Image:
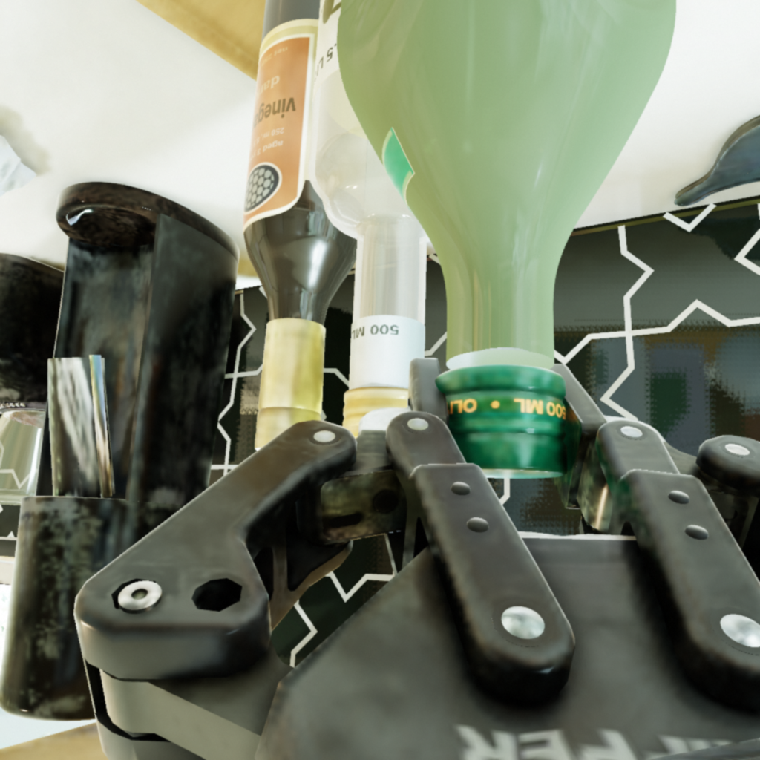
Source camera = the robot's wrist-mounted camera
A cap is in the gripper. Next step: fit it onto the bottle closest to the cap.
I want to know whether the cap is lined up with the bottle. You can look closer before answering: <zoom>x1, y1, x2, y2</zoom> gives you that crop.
<zoom>380, 290, 600, 510</zoom>
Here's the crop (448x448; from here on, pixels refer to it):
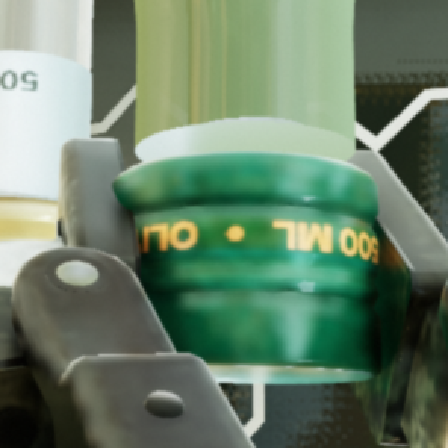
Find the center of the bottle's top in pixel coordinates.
(243, 152)
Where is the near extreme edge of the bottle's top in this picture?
(243, 120)
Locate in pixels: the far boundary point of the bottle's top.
(243, 178)
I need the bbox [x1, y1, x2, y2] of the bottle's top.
[134, 120, 357, 178]
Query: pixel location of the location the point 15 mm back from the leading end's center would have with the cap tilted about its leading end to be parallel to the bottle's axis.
(242, 304)
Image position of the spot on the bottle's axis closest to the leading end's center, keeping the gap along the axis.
(243, 171)
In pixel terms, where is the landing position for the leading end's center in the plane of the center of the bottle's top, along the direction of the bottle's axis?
(241, 160)
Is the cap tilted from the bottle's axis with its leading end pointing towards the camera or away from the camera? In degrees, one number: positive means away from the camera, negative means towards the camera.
-2
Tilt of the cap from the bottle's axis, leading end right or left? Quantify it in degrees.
0°
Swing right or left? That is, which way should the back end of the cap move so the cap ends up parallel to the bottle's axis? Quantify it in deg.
0°
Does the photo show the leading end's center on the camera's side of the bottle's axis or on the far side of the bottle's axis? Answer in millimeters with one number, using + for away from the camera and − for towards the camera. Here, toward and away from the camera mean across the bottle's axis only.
3.8
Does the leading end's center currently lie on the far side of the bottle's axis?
yes
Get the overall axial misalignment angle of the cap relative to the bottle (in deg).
2
